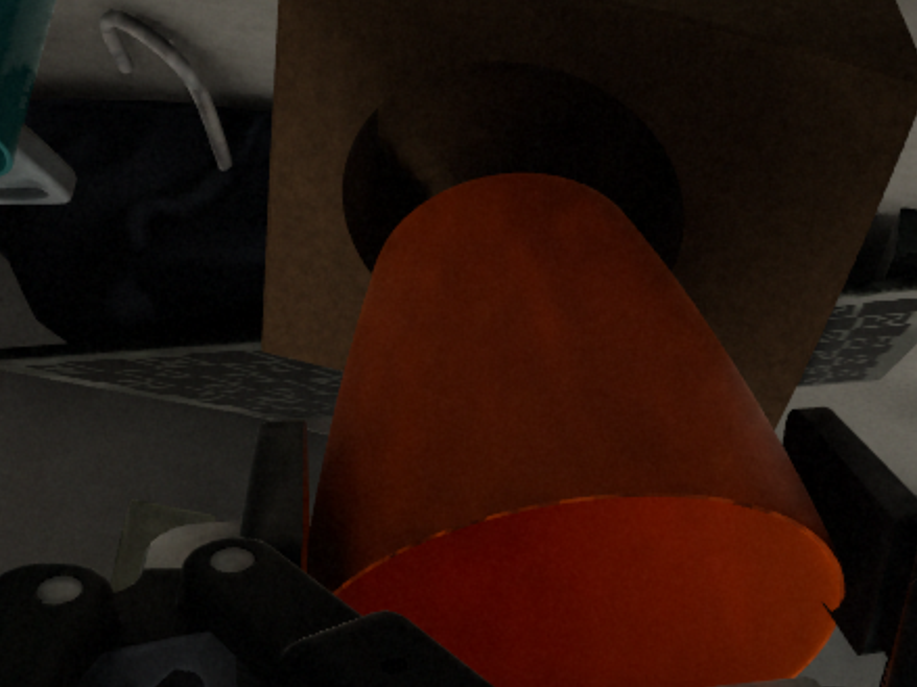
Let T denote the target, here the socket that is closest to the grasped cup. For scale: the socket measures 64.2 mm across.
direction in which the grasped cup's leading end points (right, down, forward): [0.00, -0.68, 0.73]

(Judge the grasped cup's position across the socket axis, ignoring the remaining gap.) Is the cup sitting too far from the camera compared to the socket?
Yes

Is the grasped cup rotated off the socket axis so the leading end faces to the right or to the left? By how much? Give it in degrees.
15.6° left

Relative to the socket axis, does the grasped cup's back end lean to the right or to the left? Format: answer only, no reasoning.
right
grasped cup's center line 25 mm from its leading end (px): [526, 378]

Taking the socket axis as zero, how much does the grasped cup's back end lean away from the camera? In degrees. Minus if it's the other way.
+1.3

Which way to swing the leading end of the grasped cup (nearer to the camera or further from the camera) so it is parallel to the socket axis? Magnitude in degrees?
1.3° further
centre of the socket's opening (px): [510, 217]
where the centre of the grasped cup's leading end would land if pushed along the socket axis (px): [513, 257]
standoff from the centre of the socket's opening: 7.0 mm
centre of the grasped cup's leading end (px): [508, 280]
